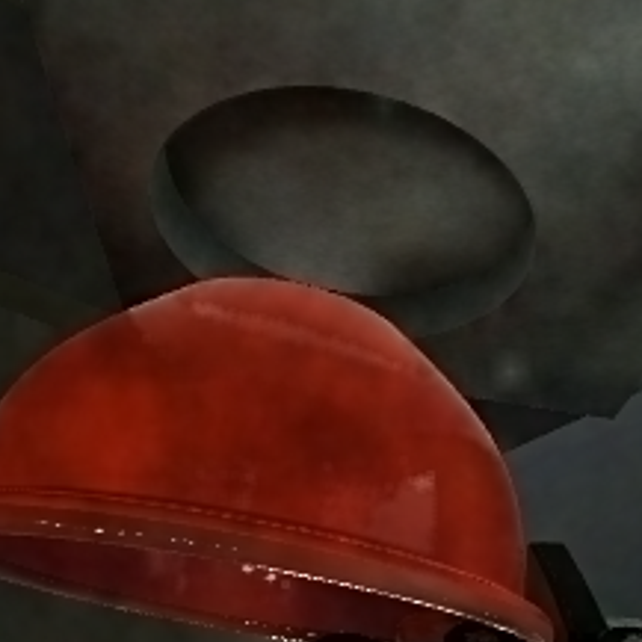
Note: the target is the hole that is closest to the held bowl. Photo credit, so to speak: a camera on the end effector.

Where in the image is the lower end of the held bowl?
[288, 336]
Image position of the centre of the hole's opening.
[340, 237]
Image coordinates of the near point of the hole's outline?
[372, 93]
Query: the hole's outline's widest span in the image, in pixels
391
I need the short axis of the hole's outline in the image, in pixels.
245
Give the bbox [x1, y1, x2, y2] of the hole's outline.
[150, 86, 536, 339]
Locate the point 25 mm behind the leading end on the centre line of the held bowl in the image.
[264, 456]
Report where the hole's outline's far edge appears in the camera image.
[318, 333]
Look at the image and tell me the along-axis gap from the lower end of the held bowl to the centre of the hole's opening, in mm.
25.2
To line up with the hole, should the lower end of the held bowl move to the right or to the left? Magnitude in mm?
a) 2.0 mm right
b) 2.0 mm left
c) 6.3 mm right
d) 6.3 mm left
c
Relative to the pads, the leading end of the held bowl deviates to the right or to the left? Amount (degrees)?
7° right
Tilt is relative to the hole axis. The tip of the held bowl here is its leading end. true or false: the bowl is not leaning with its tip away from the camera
true
